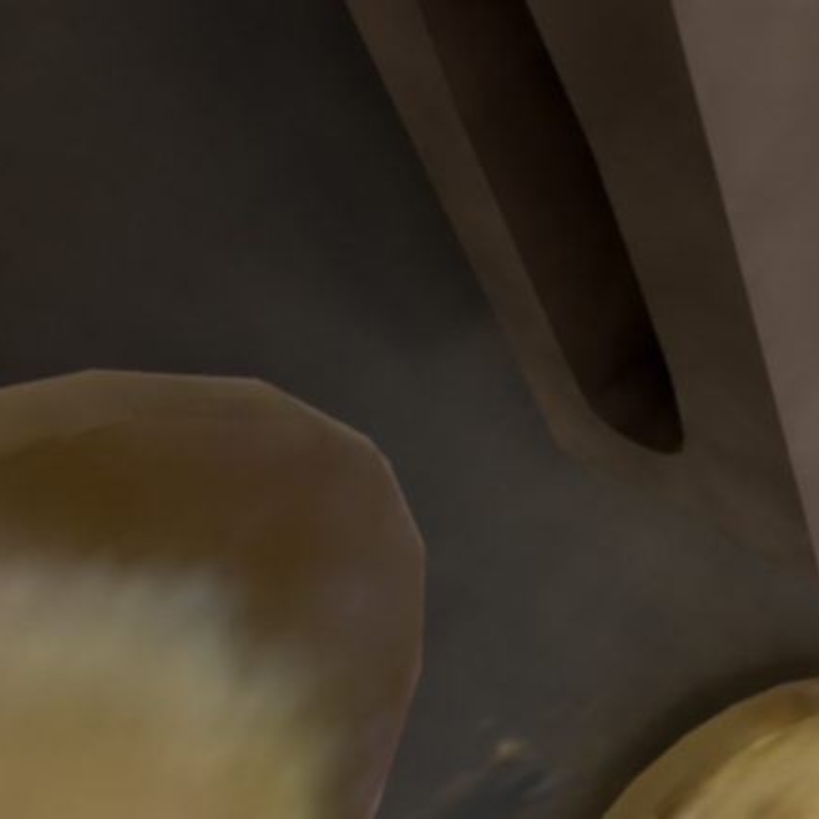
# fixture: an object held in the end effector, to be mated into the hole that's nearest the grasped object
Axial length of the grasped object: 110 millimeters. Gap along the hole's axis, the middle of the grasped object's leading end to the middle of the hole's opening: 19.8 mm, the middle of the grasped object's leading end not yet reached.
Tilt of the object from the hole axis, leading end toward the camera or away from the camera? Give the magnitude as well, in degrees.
12° away

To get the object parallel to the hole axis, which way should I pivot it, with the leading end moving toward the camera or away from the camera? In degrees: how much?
12° toward

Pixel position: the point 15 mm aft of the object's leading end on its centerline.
[221, 650]

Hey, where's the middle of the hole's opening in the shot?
[566, 245]

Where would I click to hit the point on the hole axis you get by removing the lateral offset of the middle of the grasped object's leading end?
[357, 443]

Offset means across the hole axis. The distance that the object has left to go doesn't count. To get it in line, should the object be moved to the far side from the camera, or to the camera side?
To the camera side, 2 mm.

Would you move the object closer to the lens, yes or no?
Yes

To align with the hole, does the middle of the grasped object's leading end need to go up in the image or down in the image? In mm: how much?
3 mm up

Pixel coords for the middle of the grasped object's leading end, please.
[387, 486]

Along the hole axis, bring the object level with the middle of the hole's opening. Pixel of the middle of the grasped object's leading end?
[588, 291]

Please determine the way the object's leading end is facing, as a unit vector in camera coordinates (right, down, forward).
[0.66, -0.62, 0.43]

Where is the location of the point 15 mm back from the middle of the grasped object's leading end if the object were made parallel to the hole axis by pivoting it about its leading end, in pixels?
[216, 651]
